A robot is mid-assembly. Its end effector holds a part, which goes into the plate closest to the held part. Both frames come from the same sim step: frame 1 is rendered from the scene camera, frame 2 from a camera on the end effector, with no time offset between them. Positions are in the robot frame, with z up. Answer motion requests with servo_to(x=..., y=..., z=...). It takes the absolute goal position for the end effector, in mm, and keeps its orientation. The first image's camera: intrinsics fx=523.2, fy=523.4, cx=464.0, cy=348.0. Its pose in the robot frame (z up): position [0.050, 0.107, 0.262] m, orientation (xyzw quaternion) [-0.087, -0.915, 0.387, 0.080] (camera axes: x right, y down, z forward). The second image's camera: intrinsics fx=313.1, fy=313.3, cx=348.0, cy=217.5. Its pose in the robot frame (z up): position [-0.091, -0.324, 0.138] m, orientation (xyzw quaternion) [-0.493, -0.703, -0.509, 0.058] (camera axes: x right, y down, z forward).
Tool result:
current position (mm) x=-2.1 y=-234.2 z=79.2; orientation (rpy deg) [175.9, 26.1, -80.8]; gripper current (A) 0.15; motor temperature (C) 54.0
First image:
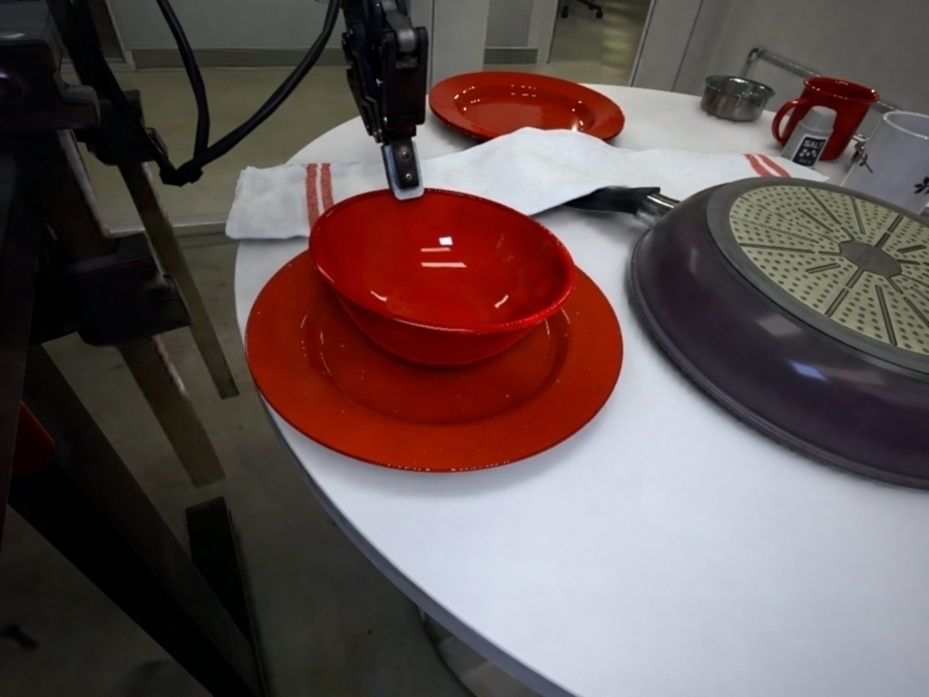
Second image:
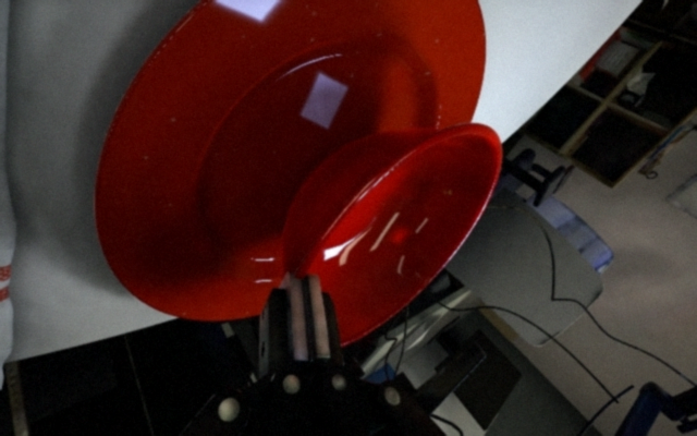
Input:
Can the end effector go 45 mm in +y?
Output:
servo_to(x=-2.1, y=-189.2, z=79.2)
